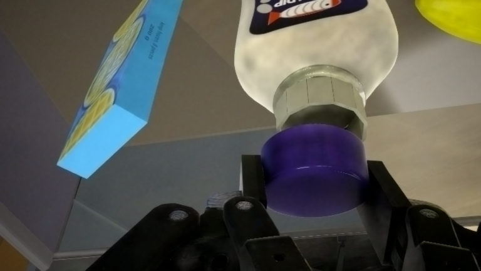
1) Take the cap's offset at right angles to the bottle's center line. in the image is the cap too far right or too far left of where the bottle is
too far left
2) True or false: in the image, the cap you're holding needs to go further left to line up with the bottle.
False
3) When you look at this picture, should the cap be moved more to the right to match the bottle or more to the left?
right
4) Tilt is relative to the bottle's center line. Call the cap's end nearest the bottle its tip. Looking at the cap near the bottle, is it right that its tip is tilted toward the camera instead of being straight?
Yes
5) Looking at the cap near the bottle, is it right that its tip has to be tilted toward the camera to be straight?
No
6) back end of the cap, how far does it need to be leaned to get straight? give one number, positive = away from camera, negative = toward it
-8°
